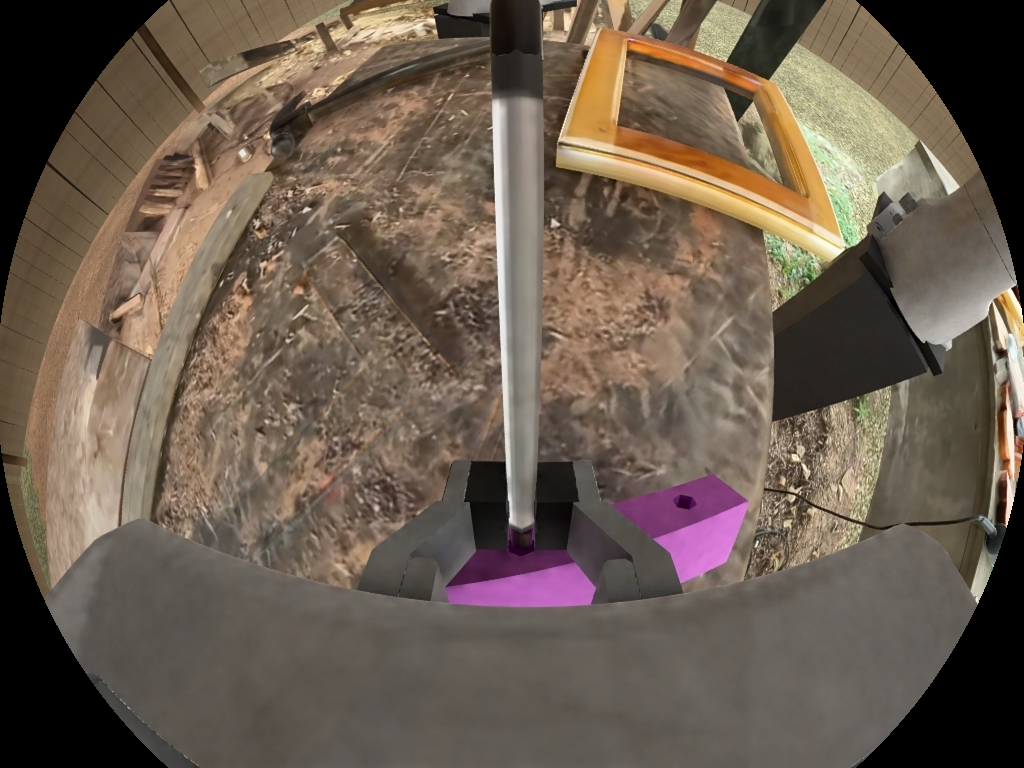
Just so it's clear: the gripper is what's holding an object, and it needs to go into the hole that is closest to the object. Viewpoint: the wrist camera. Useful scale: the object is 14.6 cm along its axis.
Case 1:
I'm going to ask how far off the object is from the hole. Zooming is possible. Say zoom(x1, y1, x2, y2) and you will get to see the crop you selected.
zoom(420, 440, 580, 600)
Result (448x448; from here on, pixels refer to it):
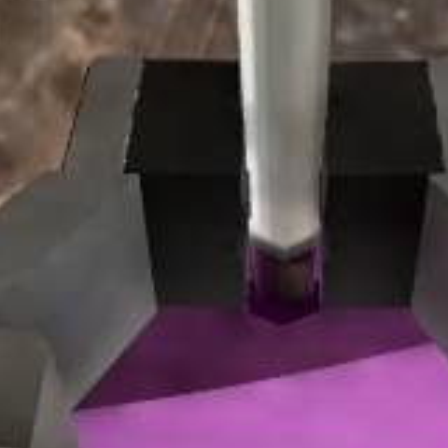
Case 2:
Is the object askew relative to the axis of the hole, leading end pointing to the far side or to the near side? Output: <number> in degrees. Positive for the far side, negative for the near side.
17.5
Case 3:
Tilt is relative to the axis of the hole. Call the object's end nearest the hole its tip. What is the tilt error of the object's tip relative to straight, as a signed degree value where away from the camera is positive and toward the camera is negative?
+17.5°
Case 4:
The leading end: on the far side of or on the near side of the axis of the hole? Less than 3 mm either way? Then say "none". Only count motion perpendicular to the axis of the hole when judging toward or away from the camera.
none
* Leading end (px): (285, 285)
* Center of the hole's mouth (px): (283, 295)
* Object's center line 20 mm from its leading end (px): (285, 191)
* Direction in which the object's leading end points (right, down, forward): [0.02, 0.81, 0.58]
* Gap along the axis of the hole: 1.4 mm
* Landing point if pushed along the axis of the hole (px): (285, 294)
